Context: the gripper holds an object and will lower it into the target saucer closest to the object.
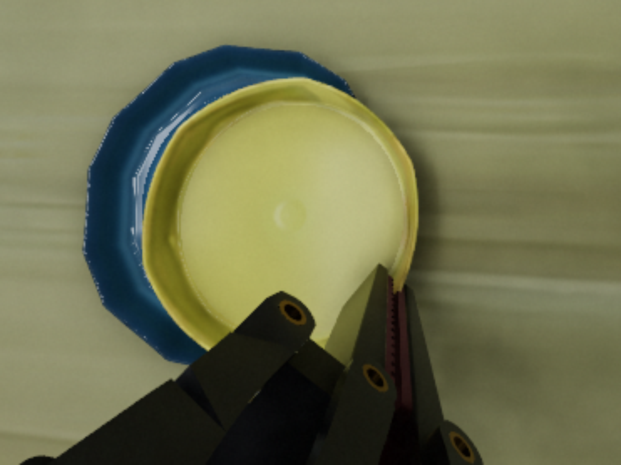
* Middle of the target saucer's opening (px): [230, 195]
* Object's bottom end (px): [291, 215]
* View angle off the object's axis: 20 deg
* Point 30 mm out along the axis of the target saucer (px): [188, 190]
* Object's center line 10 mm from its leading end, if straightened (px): [282, 215]
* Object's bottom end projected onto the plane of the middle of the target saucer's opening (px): [291, 215]
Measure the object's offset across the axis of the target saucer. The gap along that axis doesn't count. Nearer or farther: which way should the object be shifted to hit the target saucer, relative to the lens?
Farther
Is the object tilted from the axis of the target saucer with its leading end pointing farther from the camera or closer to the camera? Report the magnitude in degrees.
0 deg
